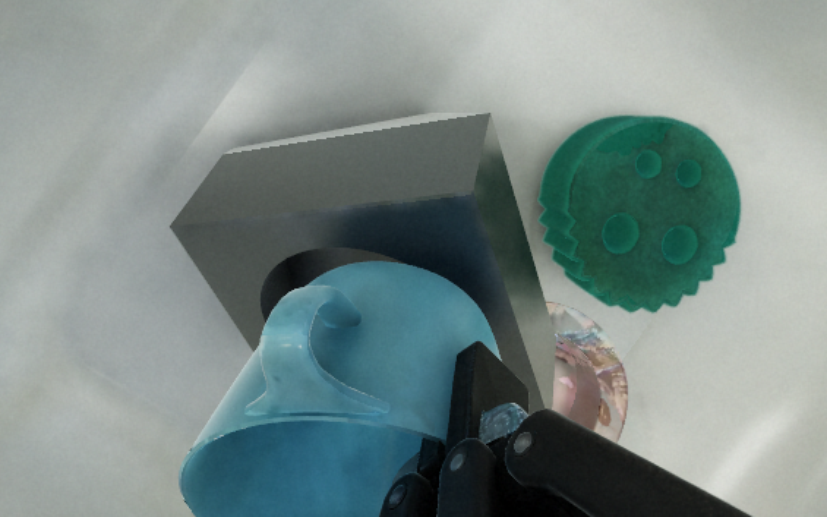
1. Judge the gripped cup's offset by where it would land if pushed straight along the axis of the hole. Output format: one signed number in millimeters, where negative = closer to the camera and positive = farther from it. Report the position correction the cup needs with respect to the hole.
20.9
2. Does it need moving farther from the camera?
Yes.
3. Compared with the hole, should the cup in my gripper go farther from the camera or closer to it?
It should go farther from the camera.
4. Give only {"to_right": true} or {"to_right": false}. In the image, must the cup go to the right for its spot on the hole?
{"to_right": false}
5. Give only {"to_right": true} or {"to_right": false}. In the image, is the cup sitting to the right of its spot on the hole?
{"to_right": true}
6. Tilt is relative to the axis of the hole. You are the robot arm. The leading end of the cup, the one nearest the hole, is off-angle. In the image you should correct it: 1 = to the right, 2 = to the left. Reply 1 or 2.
1
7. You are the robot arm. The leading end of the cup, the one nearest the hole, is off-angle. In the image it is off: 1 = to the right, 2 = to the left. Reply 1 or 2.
2
